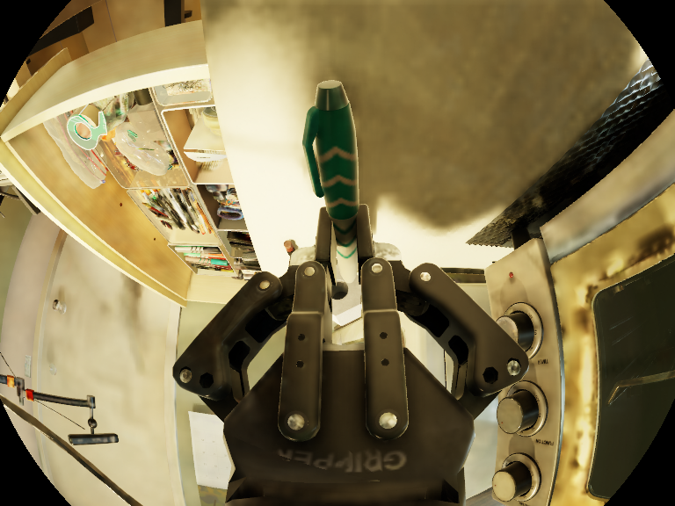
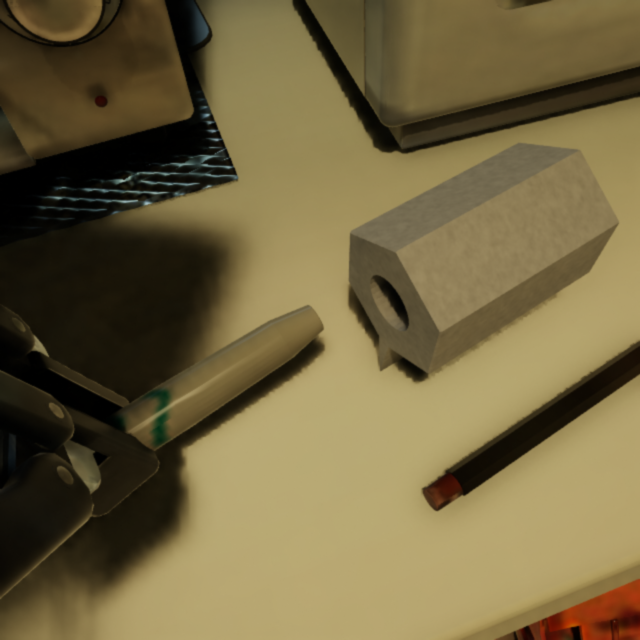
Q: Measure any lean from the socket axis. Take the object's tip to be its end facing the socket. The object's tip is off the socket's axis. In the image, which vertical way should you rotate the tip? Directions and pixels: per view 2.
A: Down
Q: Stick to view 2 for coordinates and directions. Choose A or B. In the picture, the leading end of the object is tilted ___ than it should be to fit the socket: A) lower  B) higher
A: B
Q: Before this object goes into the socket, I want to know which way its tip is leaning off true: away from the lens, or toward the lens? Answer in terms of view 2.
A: Toward the lens
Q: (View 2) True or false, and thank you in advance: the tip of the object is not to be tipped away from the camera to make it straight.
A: False
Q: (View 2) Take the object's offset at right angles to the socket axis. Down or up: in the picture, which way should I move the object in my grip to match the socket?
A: down
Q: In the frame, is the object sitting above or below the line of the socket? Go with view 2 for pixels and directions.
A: Above
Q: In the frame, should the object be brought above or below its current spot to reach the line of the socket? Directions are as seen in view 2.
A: Below
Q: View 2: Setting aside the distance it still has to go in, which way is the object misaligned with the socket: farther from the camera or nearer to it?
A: Farther
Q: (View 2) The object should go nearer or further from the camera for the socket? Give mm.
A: Nearer, 8.8 mm.
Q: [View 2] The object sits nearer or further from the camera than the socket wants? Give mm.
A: Further, 8.8 mm.
